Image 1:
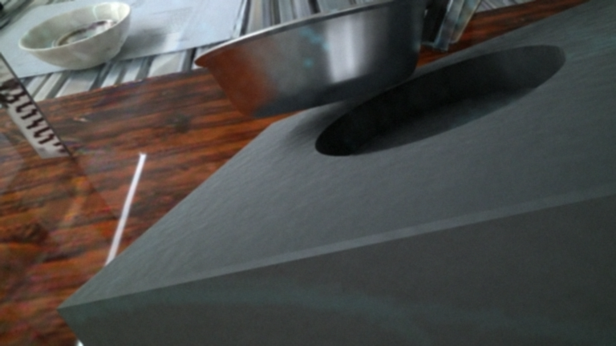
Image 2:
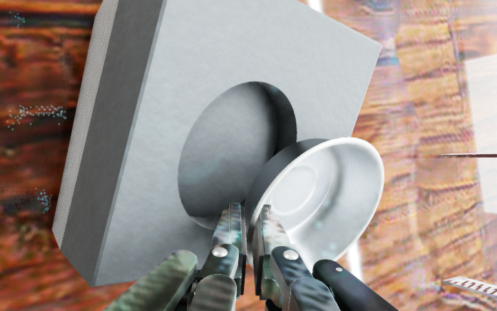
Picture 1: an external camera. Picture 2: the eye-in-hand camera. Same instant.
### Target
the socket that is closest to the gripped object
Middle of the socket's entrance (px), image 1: (426, 97)
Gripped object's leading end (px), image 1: (327, 99)
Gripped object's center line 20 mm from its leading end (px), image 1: (313, 38)
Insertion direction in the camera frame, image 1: [0.41, 0.87, 0.28]
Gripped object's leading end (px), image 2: (292, 190)
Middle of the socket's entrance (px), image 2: (243, 158)
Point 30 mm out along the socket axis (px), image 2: (293, 184)
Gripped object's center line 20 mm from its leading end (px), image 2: (318, 213)
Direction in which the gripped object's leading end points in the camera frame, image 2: [-0.51, -0.46, 0.72]
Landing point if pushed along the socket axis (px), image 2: (281, 184)
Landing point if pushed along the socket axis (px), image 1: (336, 120)
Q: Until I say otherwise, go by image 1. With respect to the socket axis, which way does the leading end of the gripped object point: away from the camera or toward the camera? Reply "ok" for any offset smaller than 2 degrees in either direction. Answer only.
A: Toward
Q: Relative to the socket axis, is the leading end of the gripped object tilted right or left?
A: Left
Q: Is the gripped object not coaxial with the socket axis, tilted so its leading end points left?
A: Yes
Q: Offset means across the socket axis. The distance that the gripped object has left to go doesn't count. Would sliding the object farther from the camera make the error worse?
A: Yes
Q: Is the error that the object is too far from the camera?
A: Yes
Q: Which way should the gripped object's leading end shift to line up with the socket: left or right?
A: Right
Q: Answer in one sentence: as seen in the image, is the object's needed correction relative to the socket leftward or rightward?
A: Its needed correction is rightward.
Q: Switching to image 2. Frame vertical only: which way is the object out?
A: Toward the bottom
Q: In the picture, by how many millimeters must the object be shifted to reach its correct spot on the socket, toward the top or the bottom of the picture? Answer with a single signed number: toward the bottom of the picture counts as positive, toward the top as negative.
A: -2 mm
